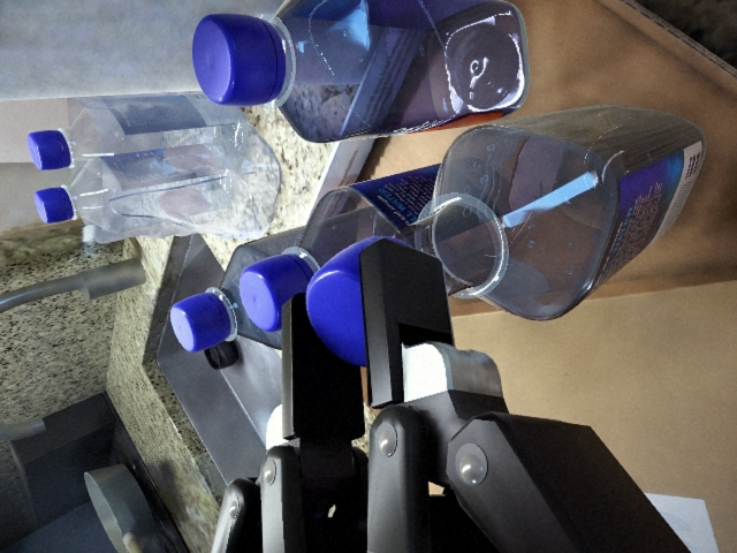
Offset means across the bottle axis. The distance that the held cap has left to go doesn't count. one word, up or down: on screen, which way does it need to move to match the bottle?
up

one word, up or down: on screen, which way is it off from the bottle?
down

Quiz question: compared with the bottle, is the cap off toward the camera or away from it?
Away from it

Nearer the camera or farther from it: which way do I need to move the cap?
Nearer the camera.

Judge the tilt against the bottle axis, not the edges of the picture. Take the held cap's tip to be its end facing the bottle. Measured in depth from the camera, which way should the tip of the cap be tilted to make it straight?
Toward the camera

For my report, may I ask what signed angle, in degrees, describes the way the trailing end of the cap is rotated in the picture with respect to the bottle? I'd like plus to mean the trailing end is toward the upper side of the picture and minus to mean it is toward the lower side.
-10°
